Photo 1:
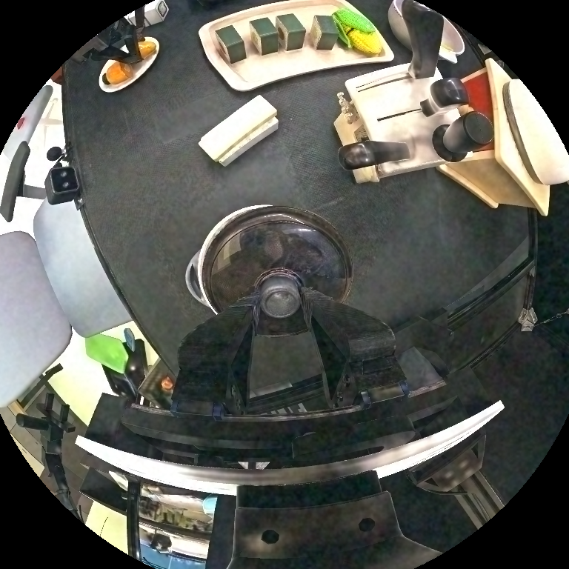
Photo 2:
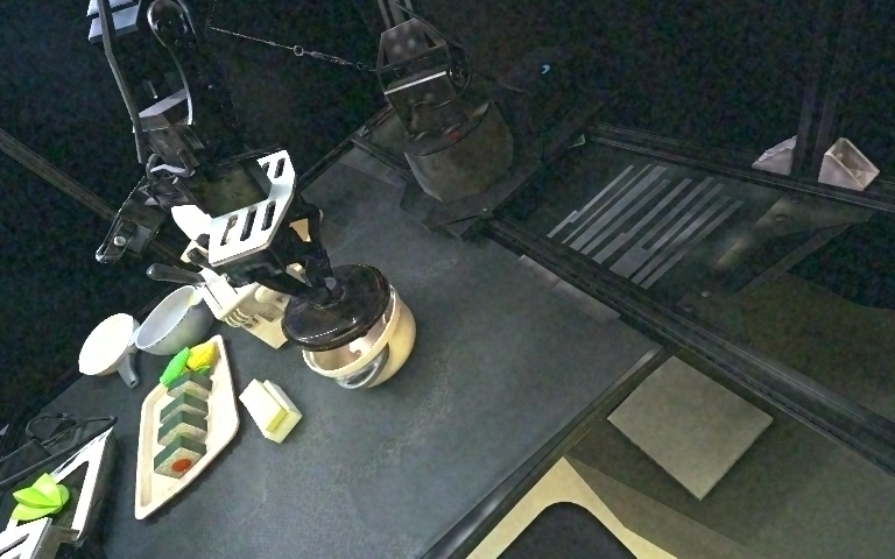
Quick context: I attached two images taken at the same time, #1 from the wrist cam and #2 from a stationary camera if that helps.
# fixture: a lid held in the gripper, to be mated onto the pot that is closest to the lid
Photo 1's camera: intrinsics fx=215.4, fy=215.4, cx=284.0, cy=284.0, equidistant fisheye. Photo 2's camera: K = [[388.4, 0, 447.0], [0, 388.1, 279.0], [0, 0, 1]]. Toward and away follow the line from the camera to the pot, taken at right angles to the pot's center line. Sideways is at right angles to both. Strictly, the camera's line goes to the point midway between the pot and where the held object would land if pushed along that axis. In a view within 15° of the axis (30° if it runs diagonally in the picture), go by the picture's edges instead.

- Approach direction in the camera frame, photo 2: [0.45, 0.59, 0.67]

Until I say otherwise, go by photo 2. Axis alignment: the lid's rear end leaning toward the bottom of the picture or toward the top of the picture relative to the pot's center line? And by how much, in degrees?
13° up

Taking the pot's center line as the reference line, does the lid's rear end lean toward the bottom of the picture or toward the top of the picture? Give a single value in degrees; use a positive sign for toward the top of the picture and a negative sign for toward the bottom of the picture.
+13
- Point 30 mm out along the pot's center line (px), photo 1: [263, 289]
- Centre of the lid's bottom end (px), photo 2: [337, 305]
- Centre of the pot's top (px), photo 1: [264, 276]
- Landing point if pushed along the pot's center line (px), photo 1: [278, 274]
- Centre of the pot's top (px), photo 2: [347, 320]

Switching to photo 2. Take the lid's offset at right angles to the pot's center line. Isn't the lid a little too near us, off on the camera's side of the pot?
No
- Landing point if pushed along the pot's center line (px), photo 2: [346, 313]
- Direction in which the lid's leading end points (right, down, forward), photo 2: [0.23, 0.70, 0.67]
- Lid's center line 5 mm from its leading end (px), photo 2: [335, 302]
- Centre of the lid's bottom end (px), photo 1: [278, 280]

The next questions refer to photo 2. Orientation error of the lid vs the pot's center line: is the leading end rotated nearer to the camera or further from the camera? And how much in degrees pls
6° further

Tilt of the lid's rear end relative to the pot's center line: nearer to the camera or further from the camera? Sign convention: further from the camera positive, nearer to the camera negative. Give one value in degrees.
-6
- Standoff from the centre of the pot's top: 15 mm
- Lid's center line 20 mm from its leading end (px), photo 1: [280, 295]
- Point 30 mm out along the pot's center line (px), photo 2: [328, 304]

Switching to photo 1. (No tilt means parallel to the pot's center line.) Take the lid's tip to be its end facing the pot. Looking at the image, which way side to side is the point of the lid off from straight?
Left

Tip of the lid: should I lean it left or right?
Right.

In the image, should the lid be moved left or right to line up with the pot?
Left

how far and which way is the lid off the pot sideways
11 mm right
